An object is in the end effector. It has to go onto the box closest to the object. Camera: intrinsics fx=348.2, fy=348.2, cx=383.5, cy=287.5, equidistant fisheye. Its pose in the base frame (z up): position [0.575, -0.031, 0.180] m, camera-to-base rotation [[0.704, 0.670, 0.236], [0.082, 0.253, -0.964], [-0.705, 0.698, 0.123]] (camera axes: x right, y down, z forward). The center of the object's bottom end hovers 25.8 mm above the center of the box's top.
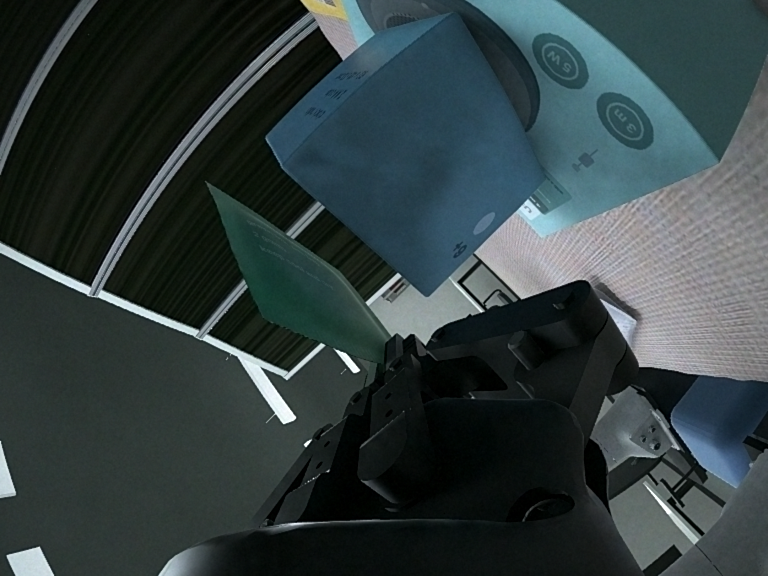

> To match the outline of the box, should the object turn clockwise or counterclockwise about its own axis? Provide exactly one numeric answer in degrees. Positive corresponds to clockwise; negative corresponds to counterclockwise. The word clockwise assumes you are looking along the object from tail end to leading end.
-12
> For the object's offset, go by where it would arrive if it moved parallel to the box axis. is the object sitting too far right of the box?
yes
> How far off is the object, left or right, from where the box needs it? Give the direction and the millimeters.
14.1 mm right
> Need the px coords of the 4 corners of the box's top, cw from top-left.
(262, 137), (371, 236), (428, 301), (280, 169)
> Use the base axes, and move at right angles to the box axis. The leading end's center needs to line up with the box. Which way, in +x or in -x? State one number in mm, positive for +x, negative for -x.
-13.7
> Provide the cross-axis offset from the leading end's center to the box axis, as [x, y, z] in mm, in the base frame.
[-13.7, -9.5, 0.0]
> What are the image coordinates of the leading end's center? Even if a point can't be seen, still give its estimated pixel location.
(321, 279)
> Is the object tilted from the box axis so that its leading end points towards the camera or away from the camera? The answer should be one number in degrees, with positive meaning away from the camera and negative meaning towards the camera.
0
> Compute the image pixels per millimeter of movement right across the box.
2.2
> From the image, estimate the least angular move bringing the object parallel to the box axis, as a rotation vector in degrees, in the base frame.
[0, 0, 0]
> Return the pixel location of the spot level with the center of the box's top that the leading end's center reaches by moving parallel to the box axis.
(362, 236)
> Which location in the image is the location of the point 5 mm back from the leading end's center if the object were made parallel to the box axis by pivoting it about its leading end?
(313, 287)
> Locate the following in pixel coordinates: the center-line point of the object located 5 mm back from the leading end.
(313, 287)
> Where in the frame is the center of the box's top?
(340, 213)
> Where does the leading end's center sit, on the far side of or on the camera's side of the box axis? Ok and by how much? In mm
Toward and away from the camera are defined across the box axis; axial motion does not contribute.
Hard to tell from this view: probably between 24.0 mm to the camera's side and 1.0 mm to the far side. A closer look or another angle would help.
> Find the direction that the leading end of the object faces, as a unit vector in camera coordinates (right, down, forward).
[0.70, -0.70, -0.12]
